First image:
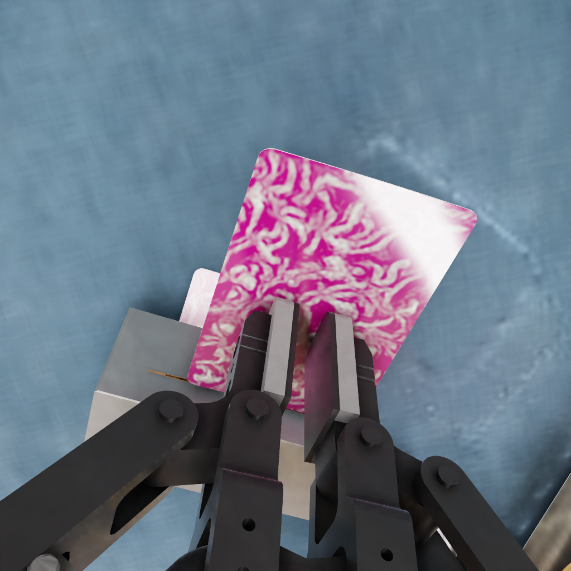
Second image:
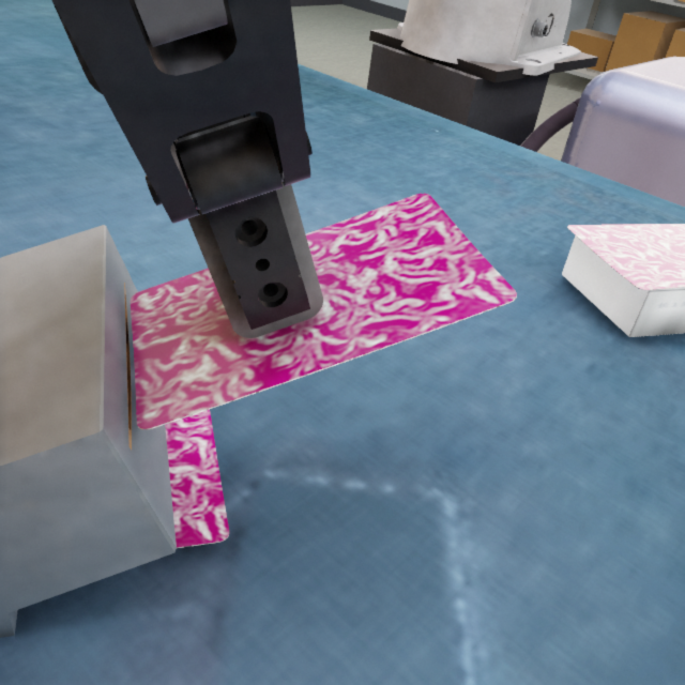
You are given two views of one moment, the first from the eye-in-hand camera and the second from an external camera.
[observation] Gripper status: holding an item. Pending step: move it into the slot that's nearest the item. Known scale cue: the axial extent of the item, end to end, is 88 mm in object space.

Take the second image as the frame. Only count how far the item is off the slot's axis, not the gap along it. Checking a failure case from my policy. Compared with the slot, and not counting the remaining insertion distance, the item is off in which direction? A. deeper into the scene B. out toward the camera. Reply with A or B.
B
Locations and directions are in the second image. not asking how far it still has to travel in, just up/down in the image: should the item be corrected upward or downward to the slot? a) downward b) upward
b
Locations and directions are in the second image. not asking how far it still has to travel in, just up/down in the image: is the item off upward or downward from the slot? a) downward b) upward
a
